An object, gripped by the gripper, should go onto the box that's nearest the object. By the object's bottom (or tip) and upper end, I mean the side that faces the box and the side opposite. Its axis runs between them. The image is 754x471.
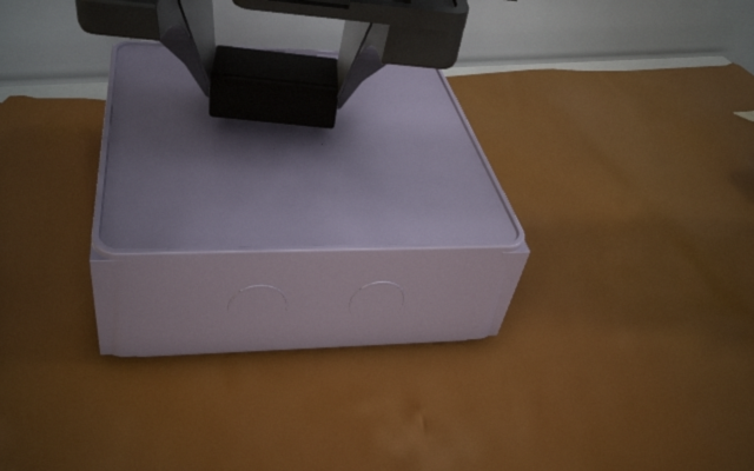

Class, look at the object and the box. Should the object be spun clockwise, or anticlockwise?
anticlockwise
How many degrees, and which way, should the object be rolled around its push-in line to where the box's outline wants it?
8° counterclockwise.
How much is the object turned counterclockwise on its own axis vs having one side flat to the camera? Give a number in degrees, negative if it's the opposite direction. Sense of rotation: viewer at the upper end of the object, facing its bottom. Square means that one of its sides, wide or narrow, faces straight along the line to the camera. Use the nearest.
0
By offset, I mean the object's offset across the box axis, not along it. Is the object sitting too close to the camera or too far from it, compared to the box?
Too far
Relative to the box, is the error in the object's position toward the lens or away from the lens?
Away from the lens
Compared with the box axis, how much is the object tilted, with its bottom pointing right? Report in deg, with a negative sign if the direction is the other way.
0
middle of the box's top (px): [301, 134]
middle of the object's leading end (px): [273, 108]
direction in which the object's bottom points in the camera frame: [-0.15, 0.76, 0.63]
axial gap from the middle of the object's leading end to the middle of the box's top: 3.2 mm
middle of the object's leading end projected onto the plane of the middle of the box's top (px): [273, 114]
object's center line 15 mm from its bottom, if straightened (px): [276, 76]
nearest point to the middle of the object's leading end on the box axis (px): [301, 128]
